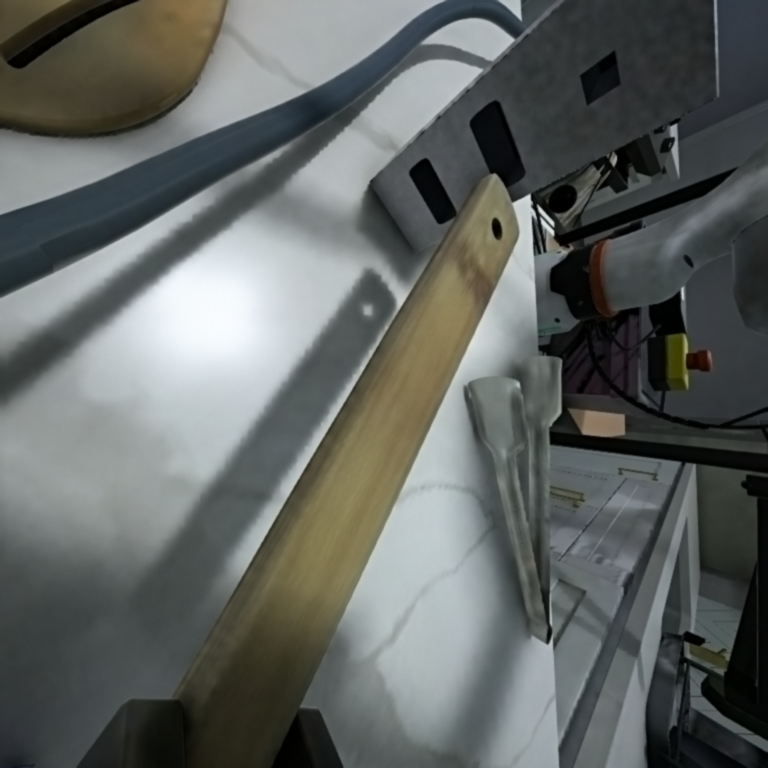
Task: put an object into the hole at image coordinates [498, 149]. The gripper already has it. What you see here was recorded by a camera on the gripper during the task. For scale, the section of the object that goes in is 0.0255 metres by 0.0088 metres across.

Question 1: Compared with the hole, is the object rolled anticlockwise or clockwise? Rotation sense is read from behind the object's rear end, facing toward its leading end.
clockwise

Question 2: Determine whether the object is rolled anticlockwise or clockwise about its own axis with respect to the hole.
clockwise

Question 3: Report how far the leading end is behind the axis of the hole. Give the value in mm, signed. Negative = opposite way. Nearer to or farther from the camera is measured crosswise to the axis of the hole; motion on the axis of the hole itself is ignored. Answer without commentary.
5.2

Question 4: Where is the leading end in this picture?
[500, 203]

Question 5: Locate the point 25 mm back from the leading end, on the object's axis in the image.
[479, 243]

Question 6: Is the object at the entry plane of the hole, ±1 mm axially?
no

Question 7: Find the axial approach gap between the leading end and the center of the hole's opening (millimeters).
19.2

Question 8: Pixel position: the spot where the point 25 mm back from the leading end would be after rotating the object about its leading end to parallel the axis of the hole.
[479, 242]

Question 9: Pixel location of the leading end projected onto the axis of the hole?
[482, 173]

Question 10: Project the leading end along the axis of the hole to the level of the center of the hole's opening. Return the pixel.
[514, 178]
